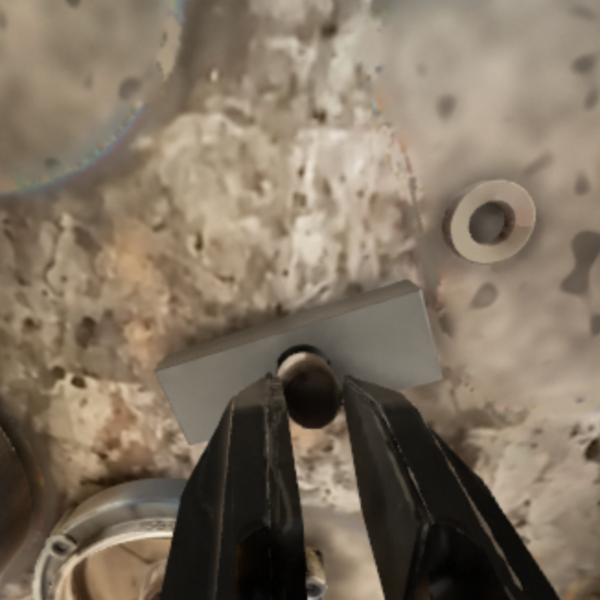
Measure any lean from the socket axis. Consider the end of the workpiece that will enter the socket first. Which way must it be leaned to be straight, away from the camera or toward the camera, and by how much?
Toward the camera, 10.3°
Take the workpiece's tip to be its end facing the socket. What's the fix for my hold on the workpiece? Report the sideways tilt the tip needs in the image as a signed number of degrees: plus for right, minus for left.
4.3°
